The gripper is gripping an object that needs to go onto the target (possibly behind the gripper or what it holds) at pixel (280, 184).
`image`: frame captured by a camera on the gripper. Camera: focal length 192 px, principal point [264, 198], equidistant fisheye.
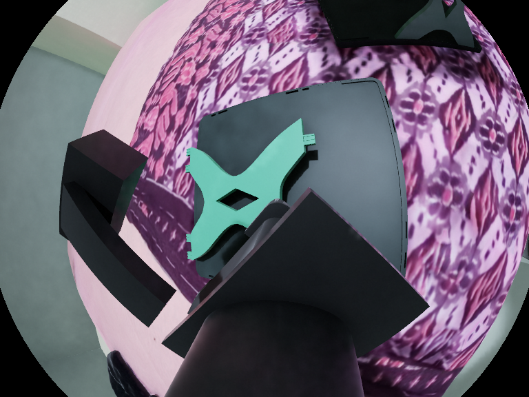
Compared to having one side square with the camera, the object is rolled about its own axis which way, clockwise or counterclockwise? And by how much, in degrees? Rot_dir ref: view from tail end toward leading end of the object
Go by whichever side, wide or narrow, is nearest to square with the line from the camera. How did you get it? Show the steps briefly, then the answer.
Across its leading end, its midline runs from [239, 134] to [243, 267]
Square to the camera, that would run from [245, 133] to [237, 266]
So it's rolled about 6° counterclockwise
So: counterclockwise, 6°
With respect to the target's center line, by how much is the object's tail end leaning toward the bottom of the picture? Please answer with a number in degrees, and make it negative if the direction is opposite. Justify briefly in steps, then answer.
Leading end at [240, 199]
10 mm back along its center line: [233, 199]
If it were straight, that would be at [234, 199]
The difference has a component of 0.5 px toward the bottom of the picture
At about 1.14 px/mm, that's 0.5 / 1.14 = 0.4 mm
Its tail end leans asin(0.4 / 10) = 2° that way, so its leading end points toward the top of the picture
So: 2
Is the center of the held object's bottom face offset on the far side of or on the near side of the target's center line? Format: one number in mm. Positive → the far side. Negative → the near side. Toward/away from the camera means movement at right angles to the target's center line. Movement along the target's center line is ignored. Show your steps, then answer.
Leading end at [240, 199], target at [280, 184]
Gap along the axis ≈ 16.6 mm
Pushed straight on, it lands at [249, 201]
Its miss has a component of 26.7 px to the far side
Scale that way ≈ 0.94 px/mm
Offset = 26.7 / 0.94 = 28.4 mm
So: 28.4
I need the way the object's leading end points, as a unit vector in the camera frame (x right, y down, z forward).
[0.45, 0.04, 0.89]
